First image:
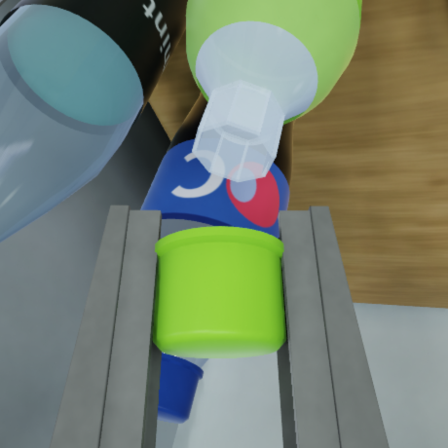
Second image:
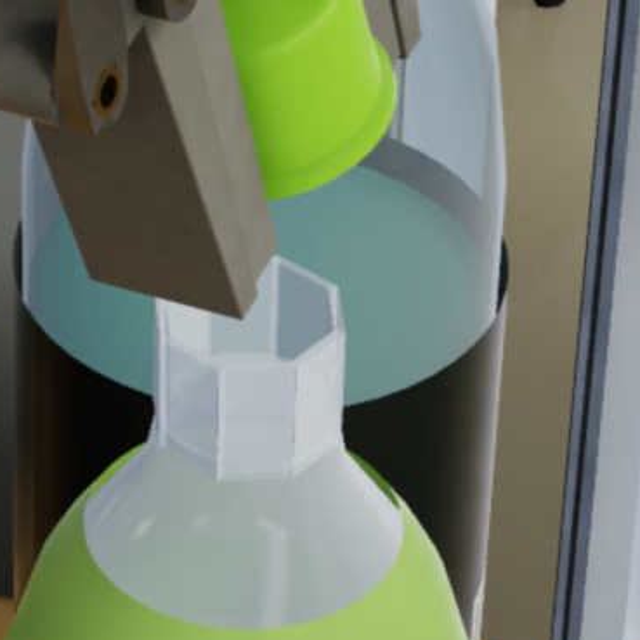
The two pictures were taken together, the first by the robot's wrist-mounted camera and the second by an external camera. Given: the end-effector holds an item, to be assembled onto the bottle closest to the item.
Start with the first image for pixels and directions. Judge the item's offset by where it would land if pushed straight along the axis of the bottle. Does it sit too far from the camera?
No.
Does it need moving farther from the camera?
Yes.
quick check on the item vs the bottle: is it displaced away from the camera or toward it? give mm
toward the camera, 5.3 mm
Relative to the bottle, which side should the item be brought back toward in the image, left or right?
Left
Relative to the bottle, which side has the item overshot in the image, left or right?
Right
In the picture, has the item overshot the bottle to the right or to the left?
It has overshot to the right.
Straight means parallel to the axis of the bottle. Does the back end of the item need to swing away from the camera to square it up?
No
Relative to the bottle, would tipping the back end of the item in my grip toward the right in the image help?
No
